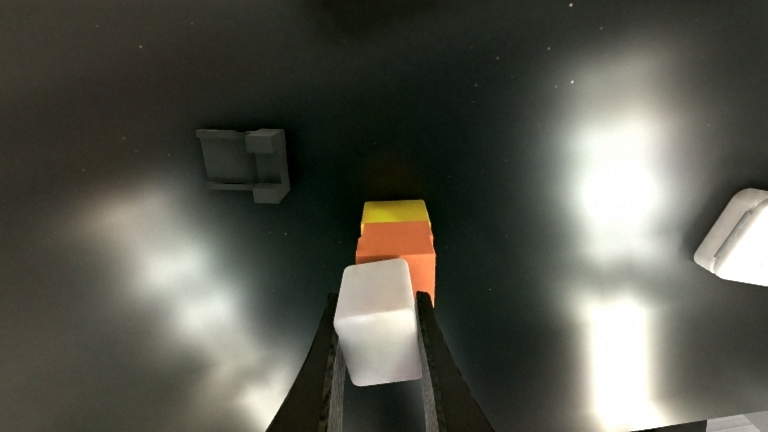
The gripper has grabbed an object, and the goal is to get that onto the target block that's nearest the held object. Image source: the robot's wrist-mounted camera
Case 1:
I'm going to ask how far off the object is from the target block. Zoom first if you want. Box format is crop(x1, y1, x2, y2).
crop(300, 220, 480, 400)
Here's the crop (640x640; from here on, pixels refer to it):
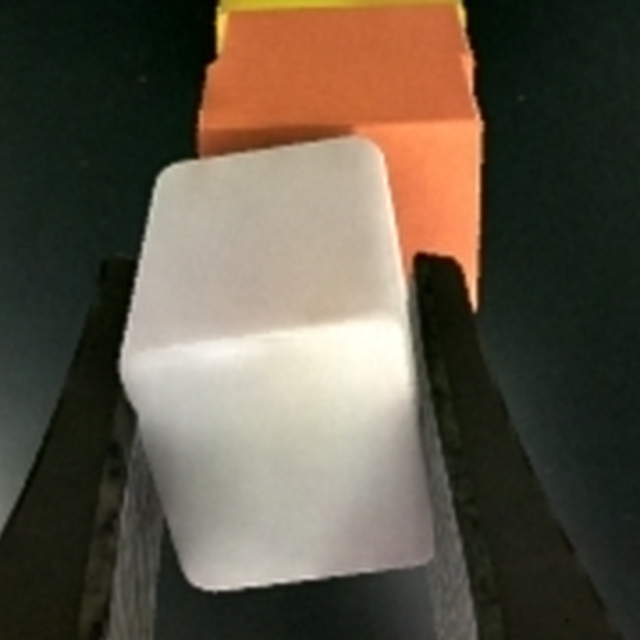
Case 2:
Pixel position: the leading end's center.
(289, 258)
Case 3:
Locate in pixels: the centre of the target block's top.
(342, 247)
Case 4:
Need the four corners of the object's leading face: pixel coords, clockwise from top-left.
(150, 162), (378, 126), (416, 347), (209, 376)
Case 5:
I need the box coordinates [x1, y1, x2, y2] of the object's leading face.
[150, 126, 416, 376]
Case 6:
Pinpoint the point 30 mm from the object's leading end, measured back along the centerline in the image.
(287, 458)
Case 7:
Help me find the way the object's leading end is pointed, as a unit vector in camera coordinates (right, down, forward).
[0.00, -0.41, 0.91]
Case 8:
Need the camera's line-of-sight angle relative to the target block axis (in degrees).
37°
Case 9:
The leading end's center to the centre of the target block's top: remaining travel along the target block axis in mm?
2.4 mm
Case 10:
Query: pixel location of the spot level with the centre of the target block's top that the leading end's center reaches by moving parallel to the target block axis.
(289, 246)
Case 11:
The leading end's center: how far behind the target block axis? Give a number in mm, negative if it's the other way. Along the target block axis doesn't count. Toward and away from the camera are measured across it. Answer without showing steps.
-0.2
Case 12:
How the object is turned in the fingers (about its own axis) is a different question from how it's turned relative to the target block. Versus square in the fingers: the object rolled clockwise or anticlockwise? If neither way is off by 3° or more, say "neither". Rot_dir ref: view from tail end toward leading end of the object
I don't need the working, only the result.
anticlockwise
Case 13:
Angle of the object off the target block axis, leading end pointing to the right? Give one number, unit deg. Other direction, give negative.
-1
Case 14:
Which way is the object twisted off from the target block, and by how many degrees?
Counterclockwise, 8°
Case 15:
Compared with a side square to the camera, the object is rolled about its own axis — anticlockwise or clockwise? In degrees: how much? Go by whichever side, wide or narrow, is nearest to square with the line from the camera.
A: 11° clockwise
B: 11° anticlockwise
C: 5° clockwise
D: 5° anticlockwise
B
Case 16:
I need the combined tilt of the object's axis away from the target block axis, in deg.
1°
